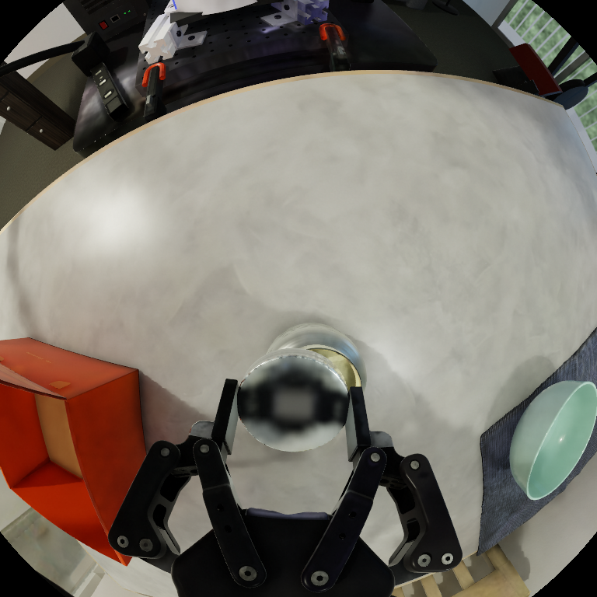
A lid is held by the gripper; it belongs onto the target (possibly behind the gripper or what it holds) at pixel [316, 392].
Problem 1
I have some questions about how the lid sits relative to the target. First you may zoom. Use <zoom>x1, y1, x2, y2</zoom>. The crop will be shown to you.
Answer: <zoom>170, 260, 430, 520</zoom>
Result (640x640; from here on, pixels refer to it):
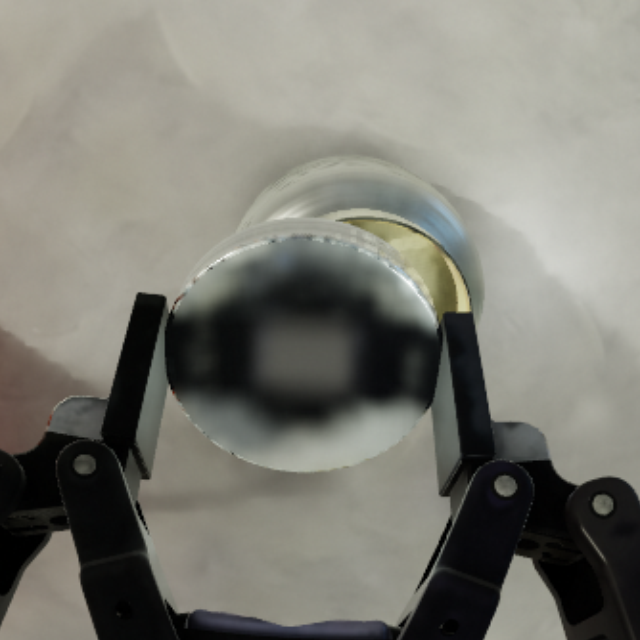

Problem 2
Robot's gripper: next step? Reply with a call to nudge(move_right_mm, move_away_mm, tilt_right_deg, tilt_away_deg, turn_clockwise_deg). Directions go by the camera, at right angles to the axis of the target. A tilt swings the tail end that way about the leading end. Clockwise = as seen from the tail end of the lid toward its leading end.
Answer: nudge(14.4, 2.2, 2, -7, 0)
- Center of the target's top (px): (361, 327)
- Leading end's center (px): (304, 341)
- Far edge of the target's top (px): (371, 425)
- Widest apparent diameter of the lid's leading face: 263 px
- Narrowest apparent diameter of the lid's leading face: 227 px
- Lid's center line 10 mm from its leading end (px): (303, 361)
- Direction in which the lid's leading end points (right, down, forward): [0.01, -0.11, 0.99]
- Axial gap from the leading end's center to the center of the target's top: 11.2 mm
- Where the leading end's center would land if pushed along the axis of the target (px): (304, 325)
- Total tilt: 7°
